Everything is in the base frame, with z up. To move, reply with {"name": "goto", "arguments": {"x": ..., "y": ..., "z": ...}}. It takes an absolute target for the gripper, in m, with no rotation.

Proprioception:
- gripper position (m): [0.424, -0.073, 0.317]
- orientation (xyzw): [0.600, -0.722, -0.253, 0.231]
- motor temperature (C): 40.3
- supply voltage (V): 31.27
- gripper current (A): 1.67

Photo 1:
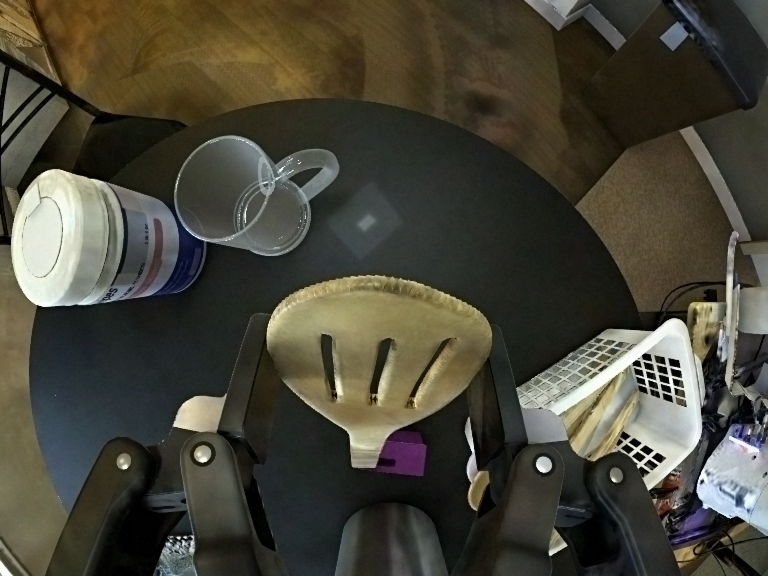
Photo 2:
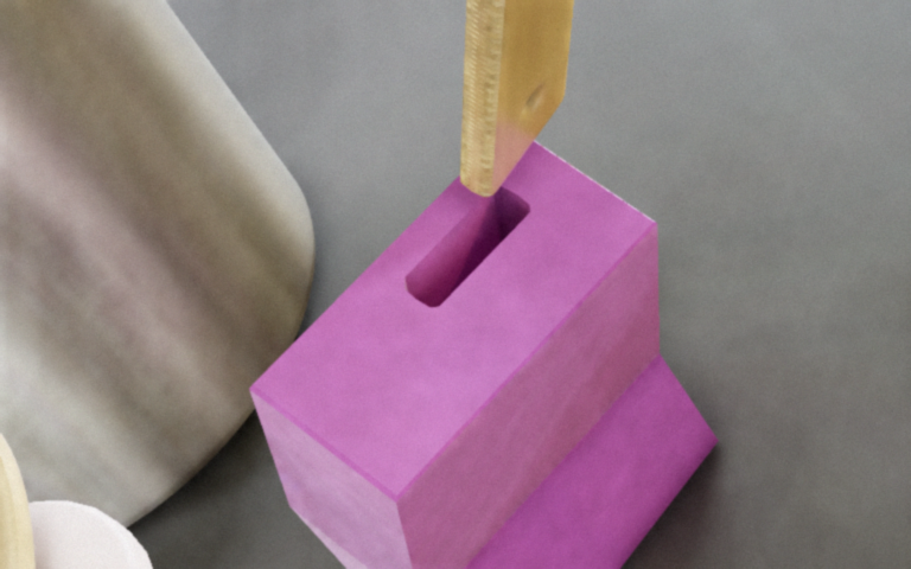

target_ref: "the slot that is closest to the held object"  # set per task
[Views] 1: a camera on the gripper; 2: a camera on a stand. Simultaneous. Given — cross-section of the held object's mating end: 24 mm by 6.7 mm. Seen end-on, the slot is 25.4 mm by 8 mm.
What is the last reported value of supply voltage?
31.27 V
